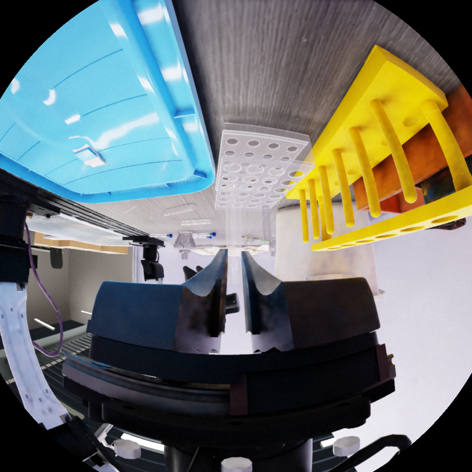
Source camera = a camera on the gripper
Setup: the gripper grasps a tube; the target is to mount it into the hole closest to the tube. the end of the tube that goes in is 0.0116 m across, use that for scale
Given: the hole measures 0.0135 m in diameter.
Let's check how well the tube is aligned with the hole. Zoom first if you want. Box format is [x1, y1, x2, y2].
[180, 150, 290, 260]
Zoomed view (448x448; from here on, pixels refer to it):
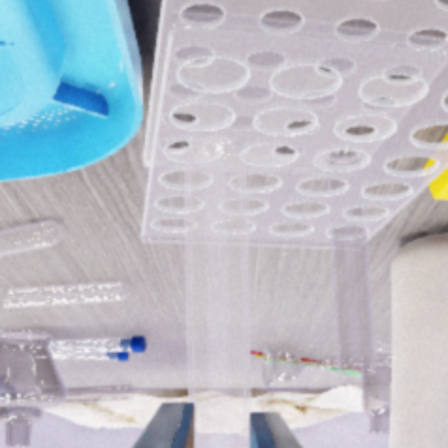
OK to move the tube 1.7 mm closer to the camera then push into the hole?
Not yet. That move goes the wrong way. Swing the tube's tail end 15 degrees closer to the camera, pivoting on its leading end. Move the tube 1.7 mm farther from the camera. Then guide it straight in.
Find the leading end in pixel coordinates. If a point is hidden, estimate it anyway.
(214, 134)
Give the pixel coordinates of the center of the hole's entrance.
(213, 75)
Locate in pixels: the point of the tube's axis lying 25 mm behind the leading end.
(217, 266)
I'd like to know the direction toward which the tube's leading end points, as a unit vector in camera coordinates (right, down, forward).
[-0.02, -0.99, -0.10]
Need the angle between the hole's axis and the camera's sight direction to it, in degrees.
60
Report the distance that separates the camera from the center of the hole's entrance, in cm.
15.3 cm
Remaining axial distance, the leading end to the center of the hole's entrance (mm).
13.7 mm
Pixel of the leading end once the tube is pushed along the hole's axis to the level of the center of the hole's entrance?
(214, 71)
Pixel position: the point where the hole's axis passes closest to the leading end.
(213, 137)
